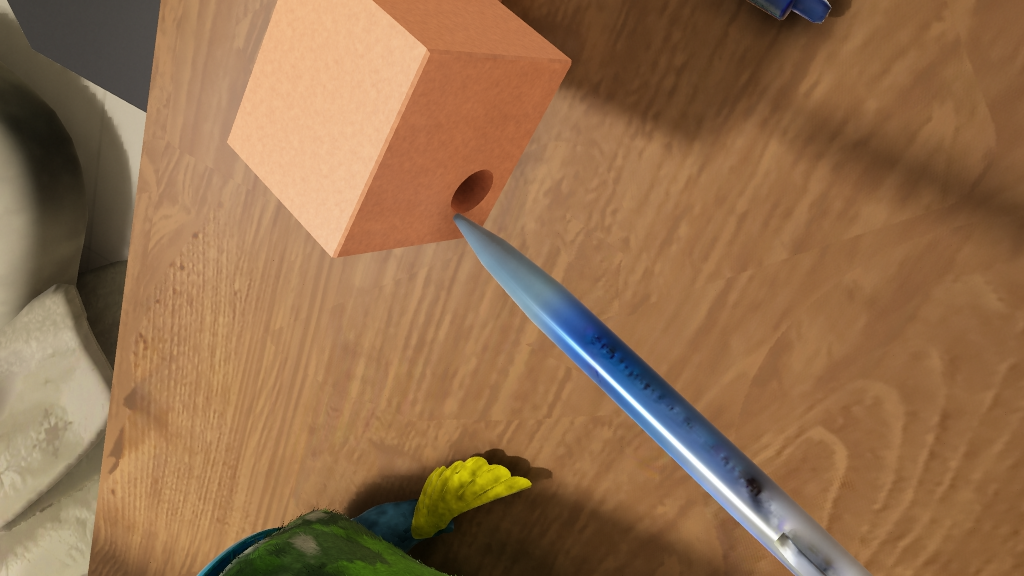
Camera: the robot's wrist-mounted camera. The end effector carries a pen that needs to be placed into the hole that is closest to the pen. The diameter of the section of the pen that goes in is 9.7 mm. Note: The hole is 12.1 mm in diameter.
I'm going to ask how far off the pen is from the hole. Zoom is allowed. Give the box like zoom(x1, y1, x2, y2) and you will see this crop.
zoom(340, 120, 540, 320)
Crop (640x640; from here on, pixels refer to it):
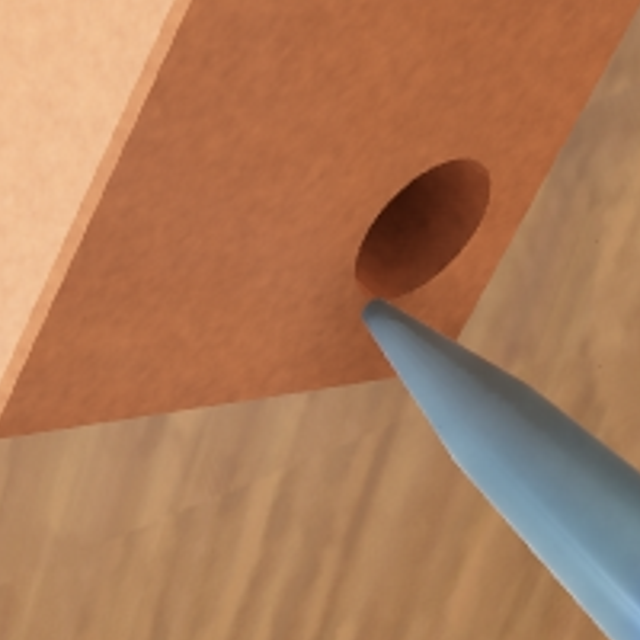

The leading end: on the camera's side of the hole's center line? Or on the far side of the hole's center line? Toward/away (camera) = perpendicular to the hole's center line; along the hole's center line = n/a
Camera's side

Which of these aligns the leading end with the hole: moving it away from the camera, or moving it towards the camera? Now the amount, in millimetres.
Away, 1.8 mm

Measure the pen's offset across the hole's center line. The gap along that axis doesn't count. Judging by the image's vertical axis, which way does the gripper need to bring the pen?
Up

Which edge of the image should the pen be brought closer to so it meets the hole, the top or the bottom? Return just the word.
top

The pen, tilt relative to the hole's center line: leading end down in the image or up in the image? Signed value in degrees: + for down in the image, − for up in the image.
+1

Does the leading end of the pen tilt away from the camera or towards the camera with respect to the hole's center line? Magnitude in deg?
Away, 1 deg

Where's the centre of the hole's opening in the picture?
(423, 230)

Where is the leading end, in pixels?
(372, 309)

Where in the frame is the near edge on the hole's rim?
(392, 198)

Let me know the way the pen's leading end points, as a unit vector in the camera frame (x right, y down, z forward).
[-0.65, -0.63, 0.42]

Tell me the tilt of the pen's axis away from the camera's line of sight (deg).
60 deg

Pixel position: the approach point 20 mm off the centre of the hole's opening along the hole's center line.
(614, 412)

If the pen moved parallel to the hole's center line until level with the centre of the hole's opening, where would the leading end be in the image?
(350, 287)

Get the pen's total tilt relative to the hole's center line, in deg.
1 deg
